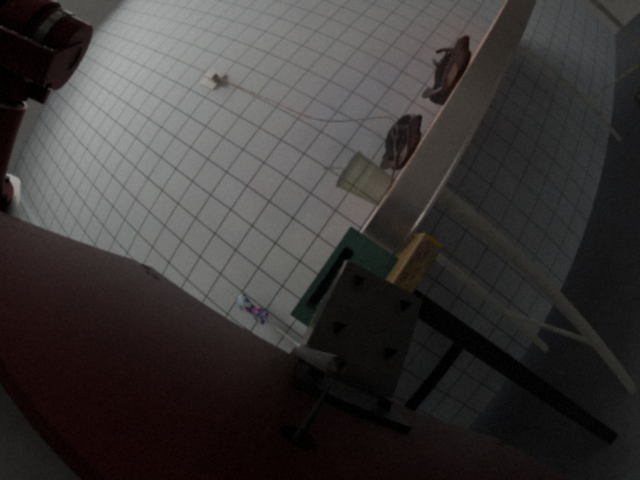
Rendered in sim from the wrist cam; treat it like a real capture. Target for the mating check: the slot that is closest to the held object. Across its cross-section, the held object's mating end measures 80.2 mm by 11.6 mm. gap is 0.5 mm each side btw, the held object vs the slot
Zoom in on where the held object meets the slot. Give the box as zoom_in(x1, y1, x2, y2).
zoom_in(240, 230, 400, 390)
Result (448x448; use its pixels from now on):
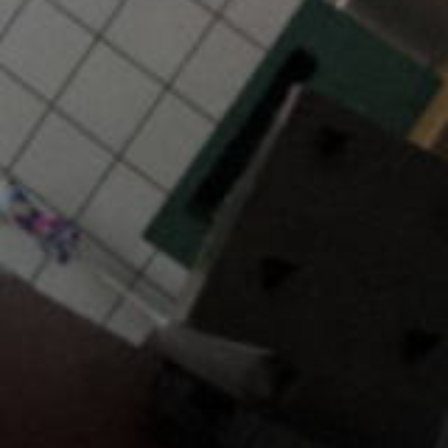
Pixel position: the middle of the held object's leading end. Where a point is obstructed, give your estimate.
x=258, y=178
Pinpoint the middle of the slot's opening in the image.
x=251, y=137
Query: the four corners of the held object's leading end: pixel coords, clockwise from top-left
x=288, y=92, x=316, y=107, x=230, y=257, x=204, y=243
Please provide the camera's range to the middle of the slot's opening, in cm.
32.0 cm
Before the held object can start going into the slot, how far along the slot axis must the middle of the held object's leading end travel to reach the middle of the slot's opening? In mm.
Can't tell exactly when looking along the axis: probably 24 to 57 mm. A look from the side would help.
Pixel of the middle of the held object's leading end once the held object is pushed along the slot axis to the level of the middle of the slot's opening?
x=262, y=166
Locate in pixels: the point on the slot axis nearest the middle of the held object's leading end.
x=246, y=145
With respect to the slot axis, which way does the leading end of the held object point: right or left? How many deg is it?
Can't tell exactly from this view: probably between 12° left and 21° right. I'd look again from closer, or from another side.
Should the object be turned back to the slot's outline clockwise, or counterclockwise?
clockwise
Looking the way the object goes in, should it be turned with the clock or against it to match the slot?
With it
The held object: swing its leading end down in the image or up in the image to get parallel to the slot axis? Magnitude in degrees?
Unclear from this view: somewhere between 2° down and 34° down. A closer look or another angle would help.
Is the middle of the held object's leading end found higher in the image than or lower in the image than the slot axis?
lower
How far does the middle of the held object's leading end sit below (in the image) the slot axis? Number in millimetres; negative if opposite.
12
